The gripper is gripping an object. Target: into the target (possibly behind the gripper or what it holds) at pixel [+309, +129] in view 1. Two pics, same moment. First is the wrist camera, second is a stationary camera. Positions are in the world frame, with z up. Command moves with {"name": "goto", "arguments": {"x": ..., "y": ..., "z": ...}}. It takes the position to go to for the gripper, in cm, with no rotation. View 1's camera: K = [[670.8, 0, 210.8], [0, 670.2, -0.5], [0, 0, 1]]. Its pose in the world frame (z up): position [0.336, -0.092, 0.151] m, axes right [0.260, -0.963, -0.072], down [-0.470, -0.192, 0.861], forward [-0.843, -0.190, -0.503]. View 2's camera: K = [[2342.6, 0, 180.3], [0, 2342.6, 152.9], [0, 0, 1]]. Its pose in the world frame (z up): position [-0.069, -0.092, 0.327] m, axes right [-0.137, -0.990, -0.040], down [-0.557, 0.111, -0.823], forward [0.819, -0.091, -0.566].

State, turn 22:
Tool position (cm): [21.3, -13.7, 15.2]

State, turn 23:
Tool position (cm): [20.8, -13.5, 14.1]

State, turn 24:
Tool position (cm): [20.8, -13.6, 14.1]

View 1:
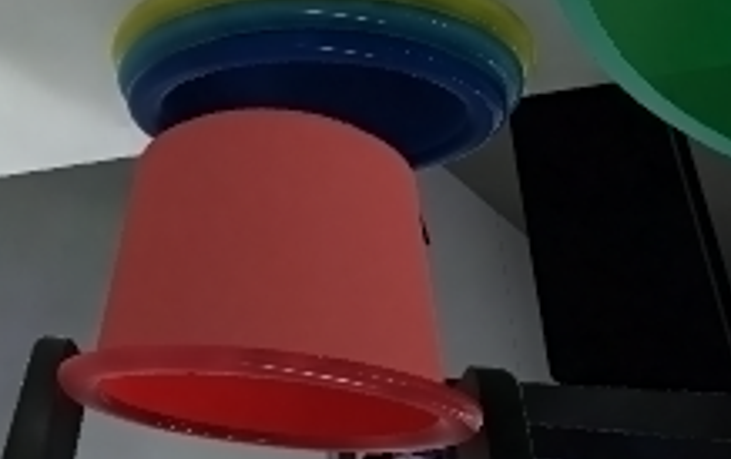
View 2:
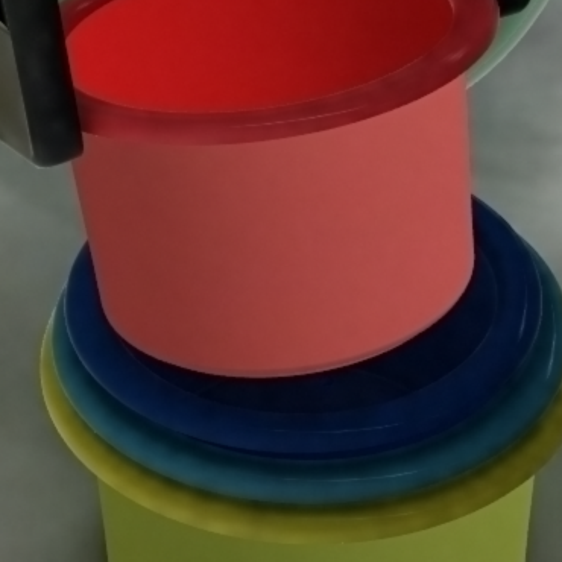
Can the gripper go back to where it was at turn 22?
{"name": "goto", "arguments": {"x": 21.3, "y": -13.7, "z": 15.2}}
